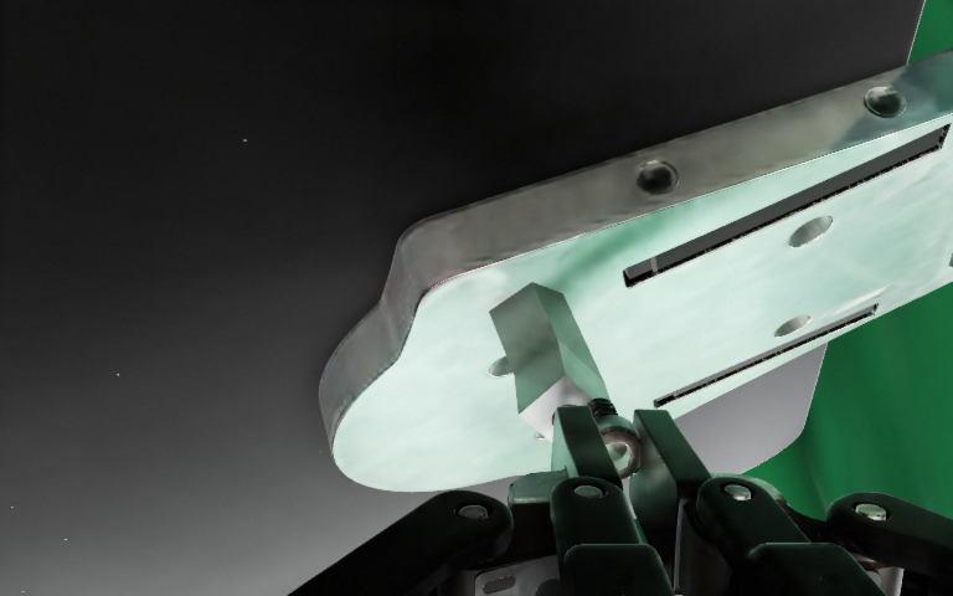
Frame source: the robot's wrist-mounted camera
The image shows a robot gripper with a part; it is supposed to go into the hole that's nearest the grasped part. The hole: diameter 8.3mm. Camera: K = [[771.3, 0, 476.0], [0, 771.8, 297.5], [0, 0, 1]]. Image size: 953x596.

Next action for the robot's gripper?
Tilt the part's rear end 9.7 degrees away from the viewer, pivoting on its leading end. Shift the part 7 mm to the left. Then push it straight in.

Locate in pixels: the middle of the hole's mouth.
(569, 419)

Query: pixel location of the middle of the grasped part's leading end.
(599, 413)

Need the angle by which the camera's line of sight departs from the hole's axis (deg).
32.1

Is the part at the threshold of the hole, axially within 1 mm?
Yes

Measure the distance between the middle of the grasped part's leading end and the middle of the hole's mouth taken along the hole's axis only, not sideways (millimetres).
1

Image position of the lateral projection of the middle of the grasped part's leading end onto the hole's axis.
(569, 421)

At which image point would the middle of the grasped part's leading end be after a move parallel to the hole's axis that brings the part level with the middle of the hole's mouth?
(599, 411)
